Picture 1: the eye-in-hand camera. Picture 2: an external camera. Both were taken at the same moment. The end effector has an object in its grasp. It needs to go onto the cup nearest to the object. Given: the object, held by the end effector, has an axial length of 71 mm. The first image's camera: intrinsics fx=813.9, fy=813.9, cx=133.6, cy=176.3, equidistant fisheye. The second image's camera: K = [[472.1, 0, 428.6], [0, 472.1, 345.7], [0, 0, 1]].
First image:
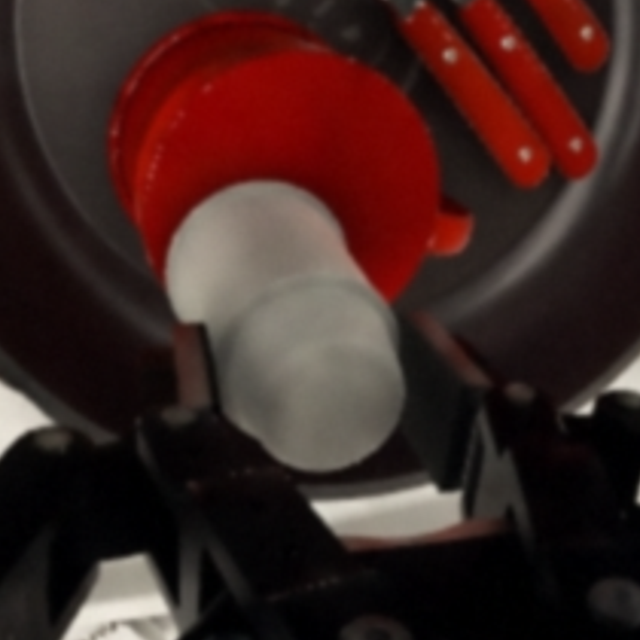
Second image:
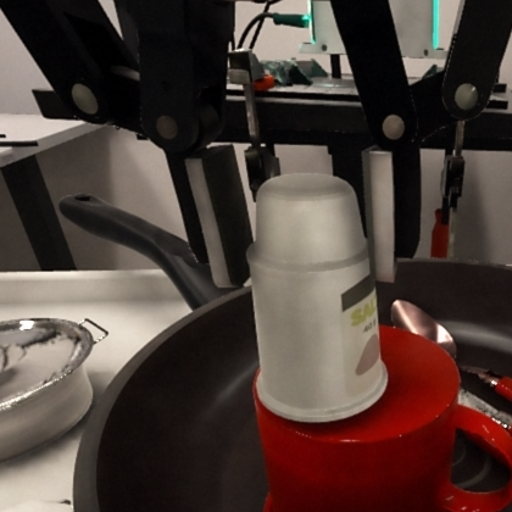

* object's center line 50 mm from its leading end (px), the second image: (312, 251)
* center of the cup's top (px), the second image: (359, 372)
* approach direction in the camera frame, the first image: [-0.06, -0.25, 0.97]
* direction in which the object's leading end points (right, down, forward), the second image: [-0.04, 0.85, 0.53]
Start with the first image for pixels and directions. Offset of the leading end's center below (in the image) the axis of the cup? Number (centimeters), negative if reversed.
1.41
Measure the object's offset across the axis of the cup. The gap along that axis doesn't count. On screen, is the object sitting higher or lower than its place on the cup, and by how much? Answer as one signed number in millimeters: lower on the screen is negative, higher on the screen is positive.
-14.1 mm
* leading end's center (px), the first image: (257, 268)
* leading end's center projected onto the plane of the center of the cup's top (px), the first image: (252, 261)
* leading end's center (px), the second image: (323, 380)
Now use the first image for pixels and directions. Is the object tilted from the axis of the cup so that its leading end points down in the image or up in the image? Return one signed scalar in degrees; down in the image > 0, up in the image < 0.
-1
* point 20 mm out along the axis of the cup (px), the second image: (357, 328)
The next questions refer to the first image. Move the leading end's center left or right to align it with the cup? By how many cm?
right, 1.14 cm
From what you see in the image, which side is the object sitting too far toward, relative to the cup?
The left
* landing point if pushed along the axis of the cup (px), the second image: (324, 392)
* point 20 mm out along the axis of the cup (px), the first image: (319, 232)
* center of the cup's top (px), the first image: (298, 208)
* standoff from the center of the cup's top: 0.54 cm
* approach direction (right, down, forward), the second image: [-0.05, 0.85, 0.52]
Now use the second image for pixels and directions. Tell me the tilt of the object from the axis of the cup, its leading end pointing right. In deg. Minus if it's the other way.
0
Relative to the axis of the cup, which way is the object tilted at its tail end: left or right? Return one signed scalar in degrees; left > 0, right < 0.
0
